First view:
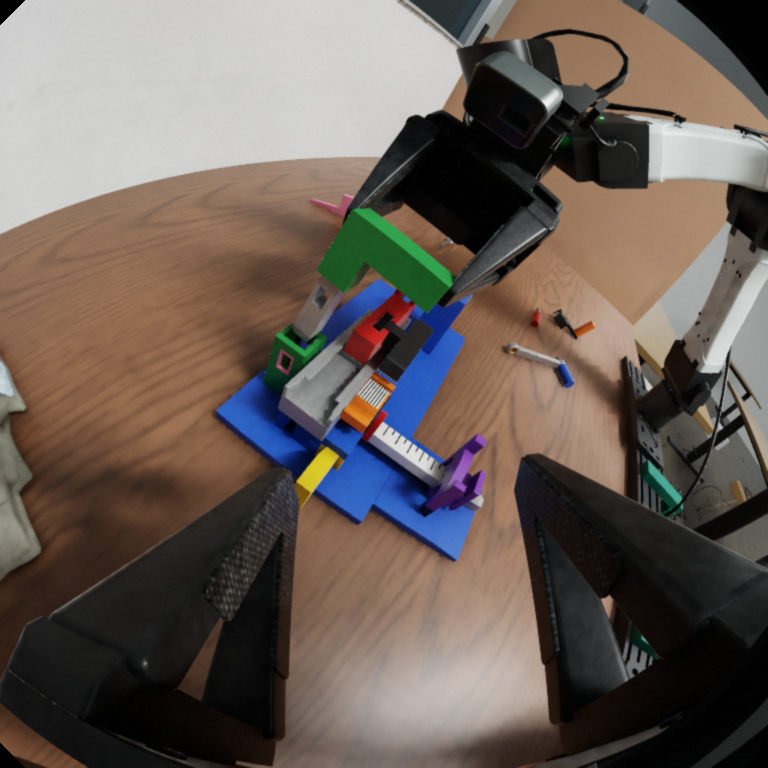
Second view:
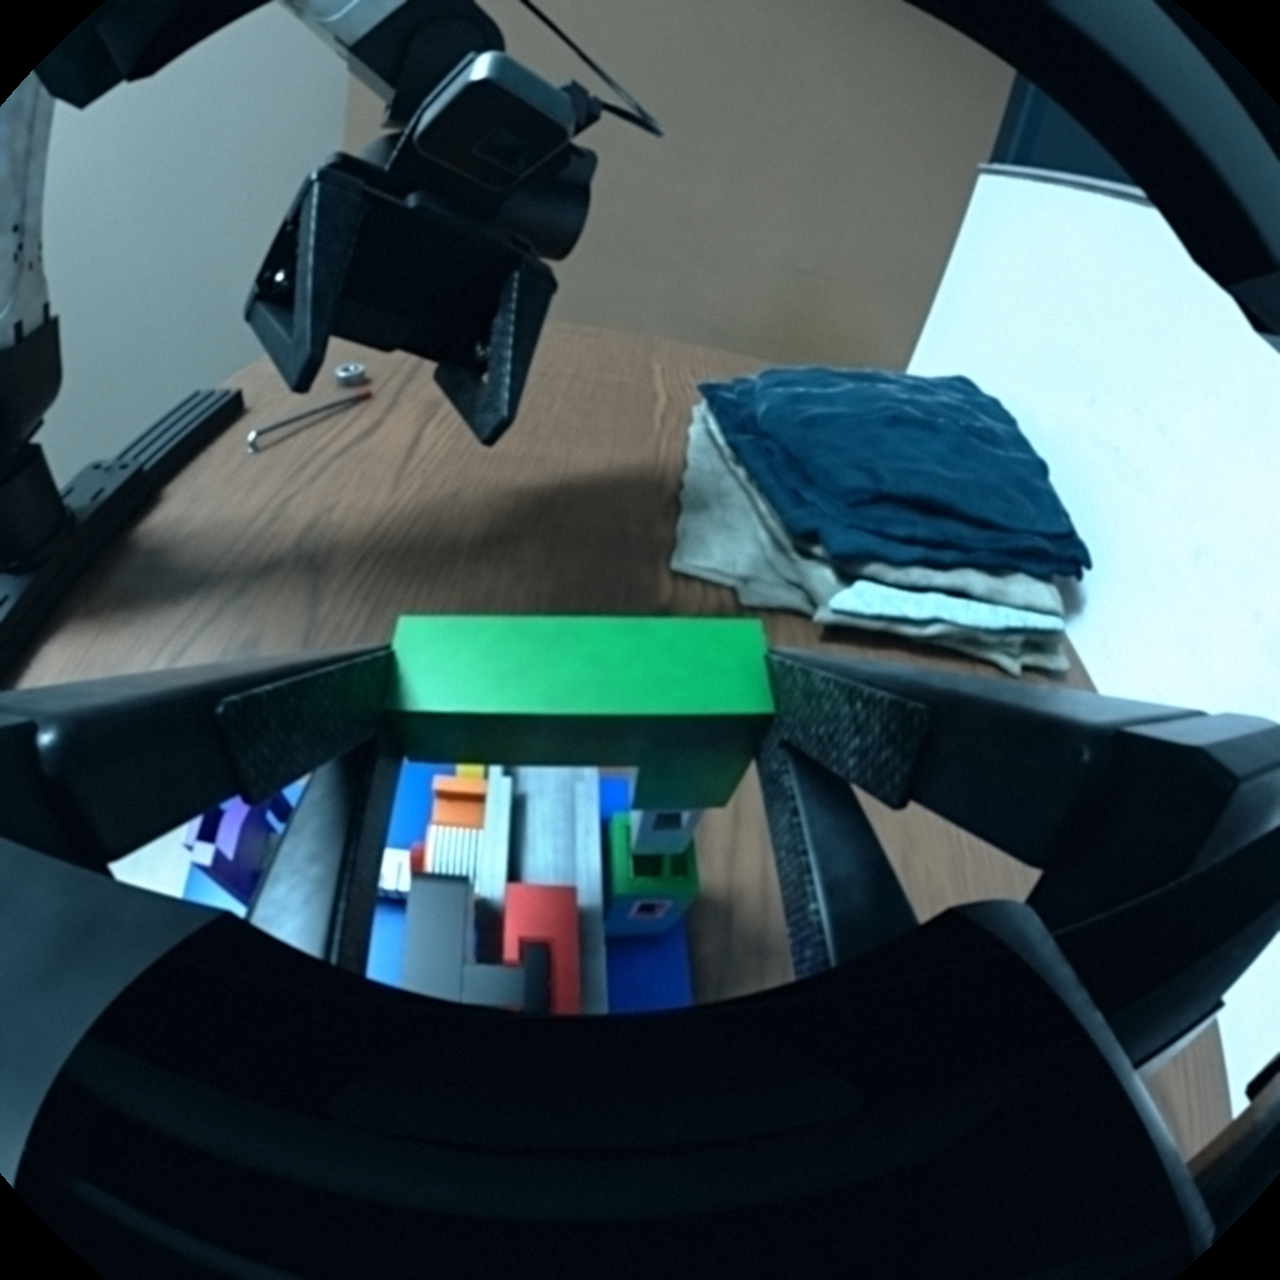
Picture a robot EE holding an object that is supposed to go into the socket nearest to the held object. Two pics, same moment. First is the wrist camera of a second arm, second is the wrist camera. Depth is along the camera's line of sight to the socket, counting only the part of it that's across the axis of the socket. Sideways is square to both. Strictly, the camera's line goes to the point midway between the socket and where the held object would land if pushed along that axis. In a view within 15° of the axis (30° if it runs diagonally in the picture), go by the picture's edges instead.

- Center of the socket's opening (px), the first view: [302, 336]
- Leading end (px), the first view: [303, 333]
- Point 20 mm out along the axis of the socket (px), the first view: [310, 313]
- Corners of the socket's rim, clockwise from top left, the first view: [284, 335], [299, 323], [319, 337], [304, 349]
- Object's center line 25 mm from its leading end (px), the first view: [321, 304]
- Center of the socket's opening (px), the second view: [656, 852]
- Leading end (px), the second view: [654, 836]
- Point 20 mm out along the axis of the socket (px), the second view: [672, 823]
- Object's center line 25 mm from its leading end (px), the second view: [664, 805]
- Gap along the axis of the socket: 6 mm
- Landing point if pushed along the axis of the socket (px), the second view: [650, 843]
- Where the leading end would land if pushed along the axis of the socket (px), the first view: [301, 339]
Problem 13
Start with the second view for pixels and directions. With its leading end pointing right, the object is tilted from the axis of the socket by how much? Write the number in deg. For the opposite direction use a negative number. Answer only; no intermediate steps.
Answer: 2
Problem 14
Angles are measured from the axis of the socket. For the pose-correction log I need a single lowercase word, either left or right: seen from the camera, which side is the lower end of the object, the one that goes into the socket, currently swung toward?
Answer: right
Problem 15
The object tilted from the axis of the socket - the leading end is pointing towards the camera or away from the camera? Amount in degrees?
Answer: 8° away
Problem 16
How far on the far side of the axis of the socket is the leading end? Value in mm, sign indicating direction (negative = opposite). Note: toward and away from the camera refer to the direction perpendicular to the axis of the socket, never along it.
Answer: 2
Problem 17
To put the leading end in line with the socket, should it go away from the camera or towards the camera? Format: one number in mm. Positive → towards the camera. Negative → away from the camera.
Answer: 2
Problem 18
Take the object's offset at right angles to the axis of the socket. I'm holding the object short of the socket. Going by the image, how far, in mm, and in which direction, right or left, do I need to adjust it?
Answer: 3 mm, right
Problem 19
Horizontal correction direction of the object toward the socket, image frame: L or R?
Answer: R
